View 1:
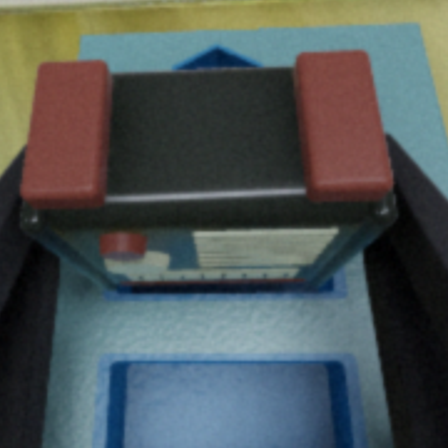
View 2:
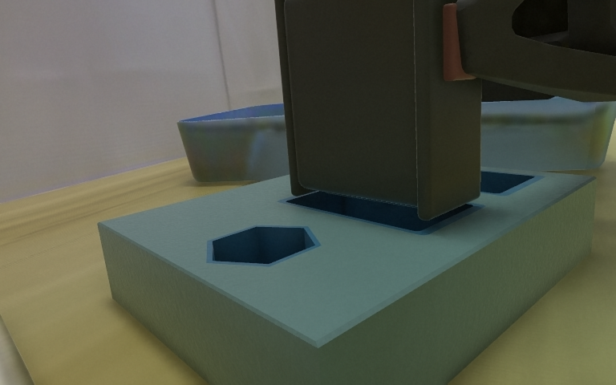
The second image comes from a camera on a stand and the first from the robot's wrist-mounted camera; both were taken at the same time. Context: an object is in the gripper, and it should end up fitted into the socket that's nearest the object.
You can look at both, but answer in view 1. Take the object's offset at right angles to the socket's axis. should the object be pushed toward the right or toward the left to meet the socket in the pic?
toward the right

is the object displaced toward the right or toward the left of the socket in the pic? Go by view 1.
toward the left
